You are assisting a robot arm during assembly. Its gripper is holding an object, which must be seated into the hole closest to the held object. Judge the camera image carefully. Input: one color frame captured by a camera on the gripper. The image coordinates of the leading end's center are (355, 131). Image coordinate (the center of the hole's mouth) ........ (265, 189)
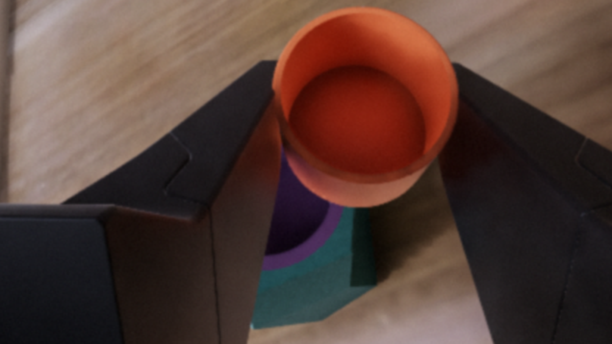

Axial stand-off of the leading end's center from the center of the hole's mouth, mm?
34.1 mm

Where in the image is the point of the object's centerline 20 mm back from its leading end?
(362, 98)

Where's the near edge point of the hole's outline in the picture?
(265, 255)

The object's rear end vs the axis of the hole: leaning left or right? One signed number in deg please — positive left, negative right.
0

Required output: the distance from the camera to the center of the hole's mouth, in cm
15.2 cm

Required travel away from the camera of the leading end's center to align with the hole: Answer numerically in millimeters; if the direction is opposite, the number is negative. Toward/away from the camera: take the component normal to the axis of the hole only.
6.6

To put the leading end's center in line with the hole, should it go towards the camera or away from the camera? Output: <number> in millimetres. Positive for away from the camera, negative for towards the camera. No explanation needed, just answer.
6.6

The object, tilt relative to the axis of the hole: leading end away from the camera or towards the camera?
away

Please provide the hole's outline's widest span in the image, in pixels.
134 px

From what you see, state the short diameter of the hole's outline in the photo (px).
122 px

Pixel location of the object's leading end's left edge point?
(281, 135)

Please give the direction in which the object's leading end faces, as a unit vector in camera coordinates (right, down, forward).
[0.03, 0.44, 0.90]

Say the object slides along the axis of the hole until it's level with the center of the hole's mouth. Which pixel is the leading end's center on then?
(350, 211)

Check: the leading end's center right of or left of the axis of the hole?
right

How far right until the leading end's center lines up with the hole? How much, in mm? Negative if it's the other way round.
-19.9
